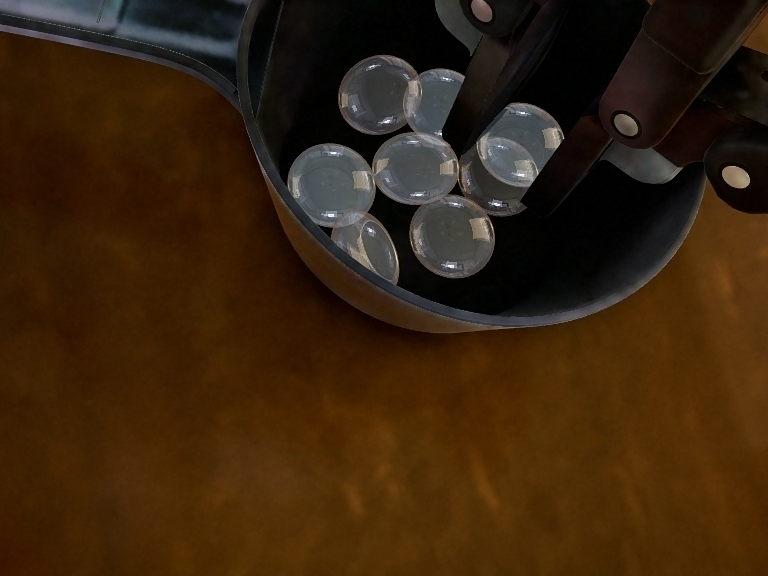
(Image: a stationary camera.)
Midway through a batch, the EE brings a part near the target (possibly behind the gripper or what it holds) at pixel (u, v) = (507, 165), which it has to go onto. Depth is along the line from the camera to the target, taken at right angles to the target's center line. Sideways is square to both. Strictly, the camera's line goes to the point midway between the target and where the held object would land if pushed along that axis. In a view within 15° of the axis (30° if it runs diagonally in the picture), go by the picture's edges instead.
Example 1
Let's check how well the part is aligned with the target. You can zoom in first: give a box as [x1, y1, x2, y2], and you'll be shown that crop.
[450, 100, 590, 240]
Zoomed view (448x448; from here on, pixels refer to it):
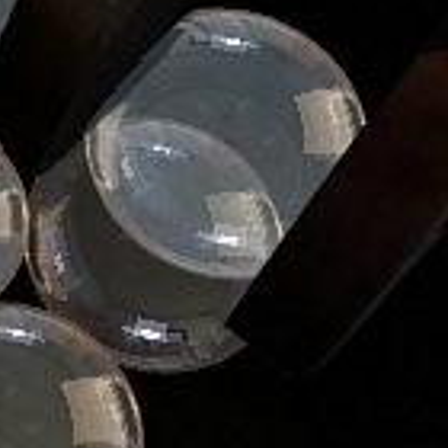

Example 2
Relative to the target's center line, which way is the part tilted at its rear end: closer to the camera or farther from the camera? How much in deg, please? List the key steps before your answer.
If it were straight, the part would be seen about 35° from end-on
It's seen about 32° from end-on
Its rear end leans 35 - 32 = 3° closer to the camera, so its lower end points farther from the camera
Answer: closer, 3°

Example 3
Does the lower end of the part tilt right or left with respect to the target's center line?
right

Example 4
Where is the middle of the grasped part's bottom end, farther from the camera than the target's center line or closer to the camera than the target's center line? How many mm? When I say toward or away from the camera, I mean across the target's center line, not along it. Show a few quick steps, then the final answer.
Lower end at (213, 167), target at (182, 208)
Gap along the axis ≈ 5.4 mm
Pushed straight on, it lands at (184, 203)
Its miss has a component of 5.6 px farther from the camera
Scale that way ≈ 12.23 px/mm
Offset = 5.6 / 12.23 = 0.5 mm
Answer: farther, 0.5 mm

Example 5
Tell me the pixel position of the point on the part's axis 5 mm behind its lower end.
(234, 131)

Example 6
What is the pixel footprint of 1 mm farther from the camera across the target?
12.2

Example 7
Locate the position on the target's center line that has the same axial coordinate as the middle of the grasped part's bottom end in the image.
(211, 172)

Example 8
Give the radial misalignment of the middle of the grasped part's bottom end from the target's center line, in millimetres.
0.5 mm
